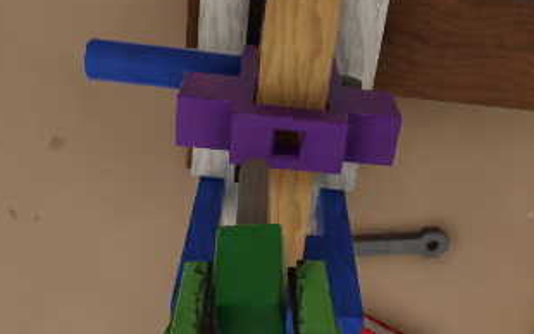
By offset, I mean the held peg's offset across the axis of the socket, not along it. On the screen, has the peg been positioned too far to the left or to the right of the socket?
It has been positioned too far to the left.
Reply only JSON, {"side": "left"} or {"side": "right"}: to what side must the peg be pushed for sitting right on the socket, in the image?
{"side": "right"}
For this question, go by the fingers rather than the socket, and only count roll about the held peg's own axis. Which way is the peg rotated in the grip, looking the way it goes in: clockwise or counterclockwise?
counterclockwise
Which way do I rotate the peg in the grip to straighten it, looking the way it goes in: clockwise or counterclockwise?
clockwise
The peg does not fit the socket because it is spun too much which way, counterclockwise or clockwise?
counterclockwise
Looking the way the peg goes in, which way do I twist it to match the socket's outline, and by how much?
Clockwise, 10°
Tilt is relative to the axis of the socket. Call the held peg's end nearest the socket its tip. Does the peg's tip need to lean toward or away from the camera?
It needs to lean away from the camera.
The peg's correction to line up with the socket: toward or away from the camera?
Away
